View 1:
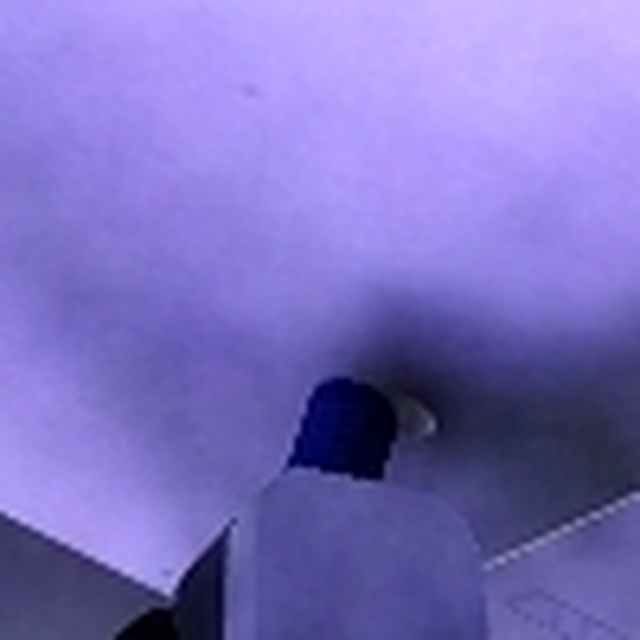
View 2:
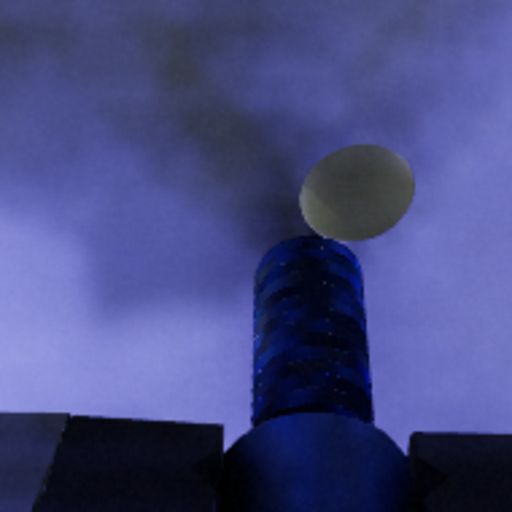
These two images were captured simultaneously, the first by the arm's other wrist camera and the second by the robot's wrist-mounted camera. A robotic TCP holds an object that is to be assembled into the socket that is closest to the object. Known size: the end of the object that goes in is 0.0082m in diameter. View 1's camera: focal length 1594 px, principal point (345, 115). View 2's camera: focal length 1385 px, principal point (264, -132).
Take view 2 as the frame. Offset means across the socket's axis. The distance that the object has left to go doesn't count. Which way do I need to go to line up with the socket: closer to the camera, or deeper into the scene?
Closer to the camera.
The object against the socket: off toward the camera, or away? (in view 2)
away
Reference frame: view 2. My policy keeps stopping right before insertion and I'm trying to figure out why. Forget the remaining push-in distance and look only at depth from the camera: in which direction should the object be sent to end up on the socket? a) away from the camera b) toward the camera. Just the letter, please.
b
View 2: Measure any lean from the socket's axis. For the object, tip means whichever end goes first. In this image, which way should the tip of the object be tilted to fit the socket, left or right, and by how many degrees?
Left, 11 degrees
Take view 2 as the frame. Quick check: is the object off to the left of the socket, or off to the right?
It's off to the left.
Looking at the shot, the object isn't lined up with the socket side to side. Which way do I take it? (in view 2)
Right
